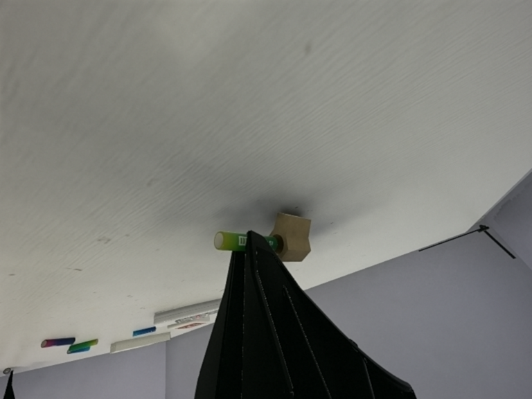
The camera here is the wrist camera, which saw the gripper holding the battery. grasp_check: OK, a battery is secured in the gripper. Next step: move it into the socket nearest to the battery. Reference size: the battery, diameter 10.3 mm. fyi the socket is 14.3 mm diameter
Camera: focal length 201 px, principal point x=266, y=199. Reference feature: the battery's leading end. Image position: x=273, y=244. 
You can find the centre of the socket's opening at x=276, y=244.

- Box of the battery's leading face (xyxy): [268, 236, 278, 251]
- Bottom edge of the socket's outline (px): x=275, y=255
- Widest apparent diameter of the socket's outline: 21 px
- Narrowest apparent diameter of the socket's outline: 14 px
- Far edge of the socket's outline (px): x=269, y=244
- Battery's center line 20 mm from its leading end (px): x=252, y=242
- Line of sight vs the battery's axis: 41 degrees
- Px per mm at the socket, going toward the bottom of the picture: 1.5
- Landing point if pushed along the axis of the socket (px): x=276, y=244
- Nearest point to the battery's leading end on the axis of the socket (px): x=272, y=244
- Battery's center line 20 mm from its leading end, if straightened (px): x=250, y=242
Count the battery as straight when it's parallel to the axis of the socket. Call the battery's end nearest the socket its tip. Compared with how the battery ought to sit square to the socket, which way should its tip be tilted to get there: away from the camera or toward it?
Toward it
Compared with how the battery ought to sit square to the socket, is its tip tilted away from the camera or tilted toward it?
Away from the camera
